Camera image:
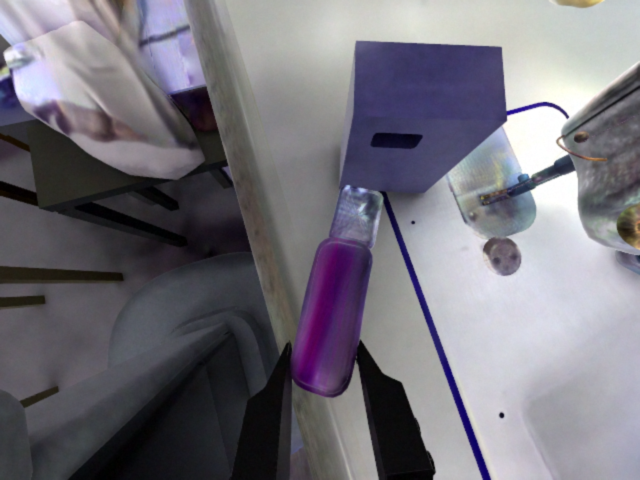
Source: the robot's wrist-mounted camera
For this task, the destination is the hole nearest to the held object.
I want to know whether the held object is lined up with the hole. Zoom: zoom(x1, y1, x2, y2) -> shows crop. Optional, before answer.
zoom(250, 80, 570, 400)
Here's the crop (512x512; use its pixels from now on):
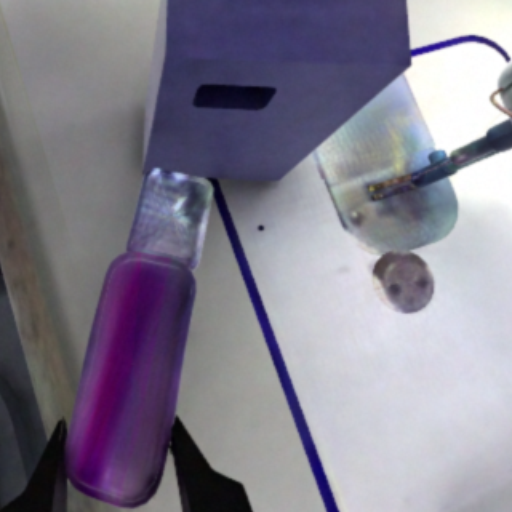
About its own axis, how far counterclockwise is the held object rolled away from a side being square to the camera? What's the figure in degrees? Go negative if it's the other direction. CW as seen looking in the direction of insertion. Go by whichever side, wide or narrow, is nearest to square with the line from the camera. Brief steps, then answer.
Across its leading end, its midline runs from x=147, y=172 to x=210, y=185
Square to the camera, that would run from x=147, y=172 to x=210, y=184
So it's rolled about 2° clockwise
Final answer: -2
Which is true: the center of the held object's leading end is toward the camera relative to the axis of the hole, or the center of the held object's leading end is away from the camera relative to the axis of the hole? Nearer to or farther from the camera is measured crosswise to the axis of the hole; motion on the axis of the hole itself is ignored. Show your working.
Leading end at x=178, y=178, hole at x=232, y=97
Gap along the axis ≈ 26.0 mm
Pushed straight in, it lands at x=180, y=107
Its miss has a component of 6.9 px away from the camera
Scale that way ≈ 1.55 px/mm
Offset = 6.9 / 1.55 = 4.5 mm
Final answer: Away
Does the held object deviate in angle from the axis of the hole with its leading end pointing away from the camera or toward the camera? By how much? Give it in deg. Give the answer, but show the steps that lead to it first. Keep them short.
If it were straight, the held object would be seen about 70° from end-on
It's seen about 62° from end-on
Its back end leans 70 - 62 = 8° toward the camera, so its leading end points away from the camera
Final answer: 8° away
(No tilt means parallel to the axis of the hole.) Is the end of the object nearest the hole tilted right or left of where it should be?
right
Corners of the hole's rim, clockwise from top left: x=199, y=83, x=279, y=87, x=263, y=110, x=190, y=107
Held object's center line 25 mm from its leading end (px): x=164, y=246
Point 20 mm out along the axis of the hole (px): x=232, y=154
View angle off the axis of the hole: 60°
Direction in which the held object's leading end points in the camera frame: [0.23, -0.94, 0.26]
